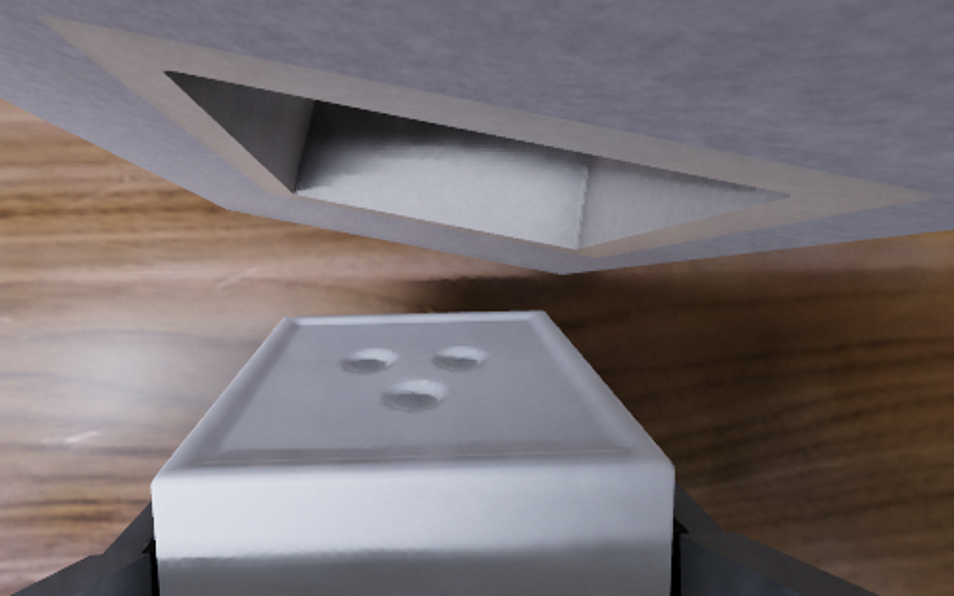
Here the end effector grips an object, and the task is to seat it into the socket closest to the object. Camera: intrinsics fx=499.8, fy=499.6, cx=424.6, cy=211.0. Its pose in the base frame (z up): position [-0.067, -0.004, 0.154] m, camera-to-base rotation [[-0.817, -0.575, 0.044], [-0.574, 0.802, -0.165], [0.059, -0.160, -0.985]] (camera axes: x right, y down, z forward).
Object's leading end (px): (415,365)
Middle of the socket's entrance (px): (449,194)
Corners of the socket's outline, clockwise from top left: (158,68), (796,195), (576,249), (293,194)
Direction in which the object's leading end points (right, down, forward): [-0.02, -0.99, -0.11]
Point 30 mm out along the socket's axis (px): (409,414)
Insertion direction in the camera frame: [0.19, -0.97, 0.17]
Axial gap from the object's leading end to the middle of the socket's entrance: 24.7 mm
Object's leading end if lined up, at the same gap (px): (416,373)
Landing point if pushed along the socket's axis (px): (444,204)
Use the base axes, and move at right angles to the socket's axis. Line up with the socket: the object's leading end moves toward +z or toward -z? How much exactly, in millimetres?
7.7 mm +z
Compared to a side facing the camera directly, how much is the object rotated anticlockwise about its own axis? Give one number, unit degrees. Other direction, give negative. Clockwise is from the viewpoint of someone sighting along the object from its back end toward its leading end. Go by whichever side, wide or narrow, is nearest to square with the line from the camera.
0
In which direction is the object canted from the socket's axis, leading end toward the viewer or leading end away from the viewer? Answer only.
Toward
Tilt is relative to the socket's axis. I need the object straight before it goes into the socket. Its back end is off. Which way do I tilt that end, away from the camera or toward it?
Toward the camera.
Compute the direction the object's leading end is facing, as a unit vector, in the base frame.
[0.58, -0.77, 0.27]
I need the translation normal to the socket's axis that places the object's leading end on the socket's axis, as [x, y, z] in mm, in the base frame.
[0.1, 0.0, 7.7]
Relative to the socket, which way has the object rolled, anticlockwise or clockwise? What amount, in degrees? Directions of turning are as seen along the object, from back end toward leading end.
0°
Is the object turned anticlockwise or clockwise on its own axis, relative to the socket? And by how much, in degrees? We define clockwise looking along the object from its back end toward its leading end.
0°
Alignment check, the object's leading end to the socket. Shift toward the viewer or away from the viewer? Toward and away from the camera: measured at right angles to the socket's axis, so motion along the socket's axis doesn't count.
Toward
